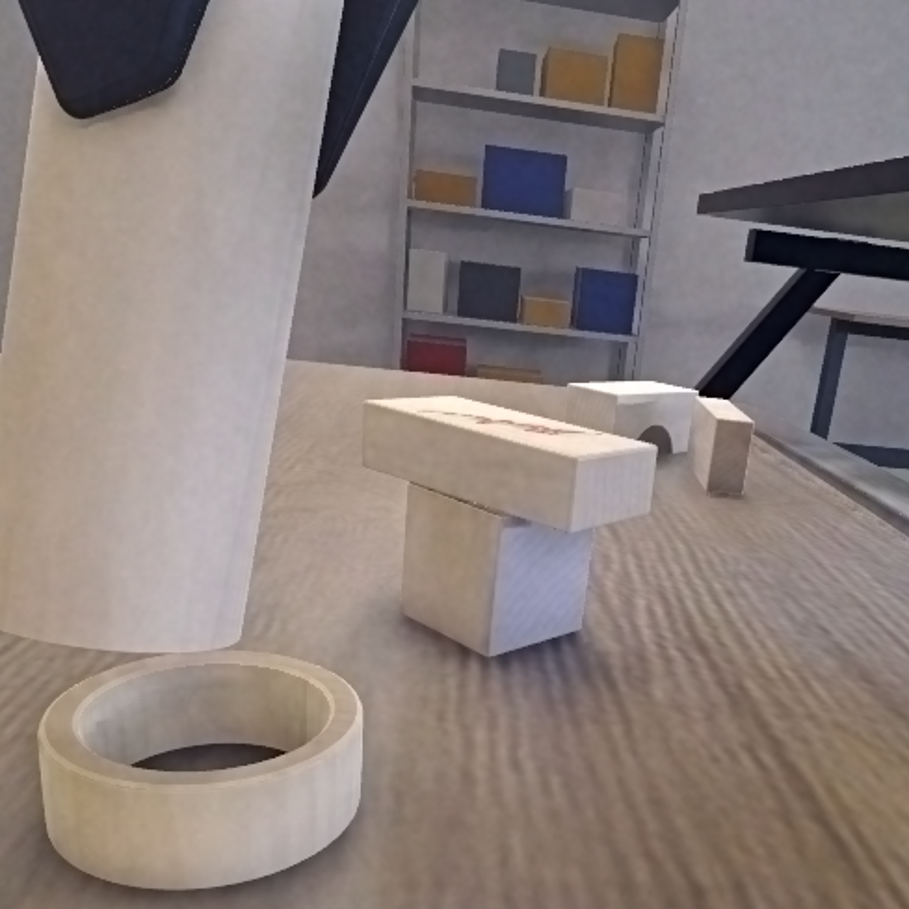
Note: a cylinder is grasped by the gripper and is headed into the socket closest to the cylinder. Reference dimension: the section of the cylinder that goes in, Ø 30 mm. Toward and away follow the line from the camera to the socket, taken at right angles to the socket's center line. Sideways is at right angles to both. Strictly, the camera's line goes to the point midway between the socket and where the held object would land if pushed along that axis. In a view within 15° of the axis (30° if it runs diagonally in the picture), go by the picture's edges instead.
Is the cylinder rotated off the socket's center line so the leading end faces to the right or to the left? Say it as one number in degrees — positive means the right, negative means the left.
-10
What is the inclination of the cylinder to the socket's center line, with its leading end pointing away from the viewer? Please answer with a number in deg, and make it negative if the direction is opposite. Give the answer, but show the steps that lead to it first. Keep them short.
If it were straight, the cylinder would be seen about 68° from end-on
It's seen about 78° from end-on
Its top leans 78 - 68 = 10° away from the viewer, so its leading end points toward the viewer
=> -10
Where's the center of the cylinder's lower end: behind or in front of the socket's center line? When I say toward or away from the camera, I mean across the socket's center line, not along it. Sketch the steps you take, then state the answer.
Leading end at (112, 621), socket at (210, 707)
Gap along the axis ≈ 16.5 mm
Pushed straight in, it lands at (120, 739)
Its miss has a component of 23.9 px toward the viewer
Scale that way ≈ 3.43 px/mm
Offset = 23.9 / 3.43 = 7.0 mm
=> In front
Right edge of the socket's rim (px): (332, 697)
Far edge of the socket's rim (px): (204, 658)
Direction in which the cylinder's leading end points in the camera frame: [-0.20, 0.97, 0.11]
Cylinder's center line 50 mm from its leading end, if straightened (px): (85, 185)
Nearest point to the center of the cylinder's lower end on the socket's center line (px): (207, 598)
